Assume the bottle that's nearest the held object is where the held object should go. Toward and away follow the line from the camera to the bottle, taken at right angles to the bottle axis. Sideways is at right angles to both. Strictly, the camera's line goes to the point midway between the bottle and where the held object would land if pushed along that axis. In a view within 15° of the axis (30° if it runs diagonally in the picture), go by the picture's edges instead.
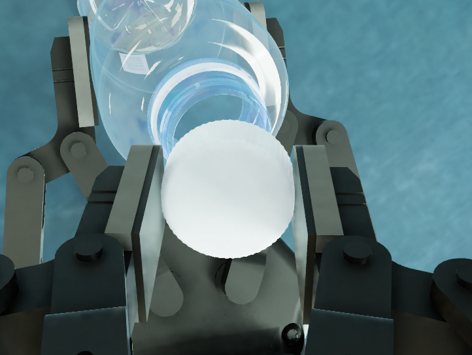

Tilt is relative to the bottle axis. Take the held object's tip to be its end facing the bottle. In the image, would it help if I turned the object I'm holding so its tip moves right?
No
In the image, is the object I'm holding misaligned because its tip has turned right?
Yes
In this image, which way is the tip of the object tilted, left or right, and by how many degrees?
Right, 13 degrees
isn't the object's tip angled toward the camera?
no
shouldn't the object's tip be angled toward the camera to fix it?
yes
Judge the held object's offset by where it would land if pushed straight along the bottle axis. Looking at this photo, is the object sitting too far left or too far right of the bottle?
It's sitting too far left.
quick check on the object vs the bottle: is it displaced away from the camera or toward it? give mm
away from the camera, 5 mm
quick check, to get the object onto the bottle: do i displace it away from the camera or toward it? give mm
toward the camera, 5 mm
